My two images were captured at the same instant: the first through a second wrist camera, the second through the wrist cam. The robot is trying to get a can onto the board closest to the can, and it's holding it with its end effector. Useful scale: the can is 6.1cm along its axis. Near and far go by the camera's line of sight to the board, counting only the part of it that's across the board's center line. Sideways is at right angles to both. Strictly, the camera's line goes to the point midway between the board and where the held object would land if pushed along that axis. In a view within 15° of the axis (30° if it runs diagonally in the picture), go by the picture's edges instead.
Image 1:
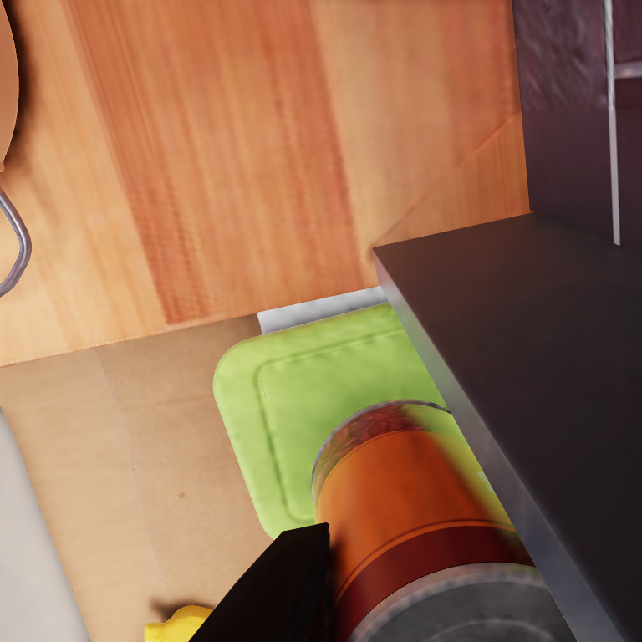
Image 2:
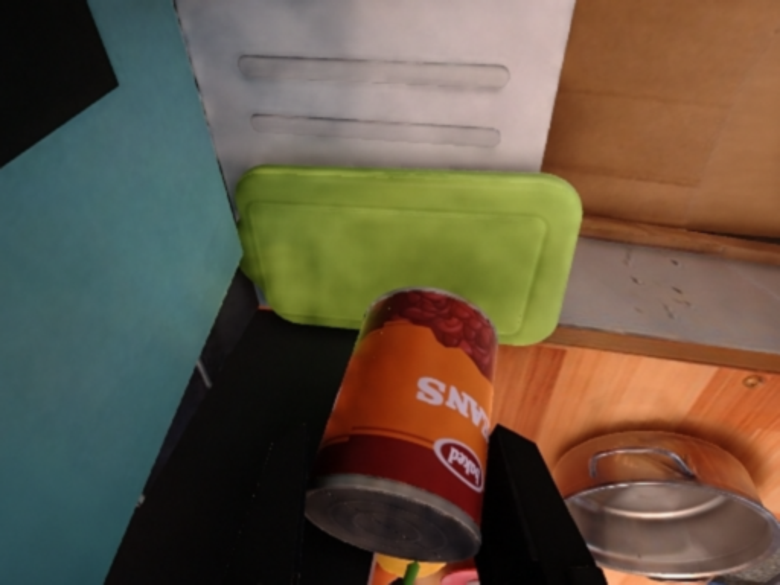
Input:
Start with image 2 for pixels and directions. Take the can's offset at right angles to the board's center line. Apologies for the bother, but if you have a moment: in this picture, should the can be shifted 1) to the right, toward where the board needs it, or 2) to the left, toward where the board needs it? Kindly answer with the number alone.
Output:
2
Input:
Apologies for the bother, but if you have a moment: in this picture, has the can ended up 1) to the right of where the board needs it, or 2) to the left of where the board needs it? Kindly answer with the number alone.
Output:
1
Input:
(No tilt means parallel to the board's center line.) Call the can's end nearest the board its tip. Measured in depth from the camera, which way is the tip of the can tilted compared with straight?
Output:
Toward the camera
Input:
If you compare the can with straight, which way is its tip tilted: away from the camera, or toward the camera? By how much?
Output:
Toward the camera, 4 degrees
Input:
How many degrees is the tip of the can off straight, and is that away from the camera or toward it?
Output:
4°, toward the camera
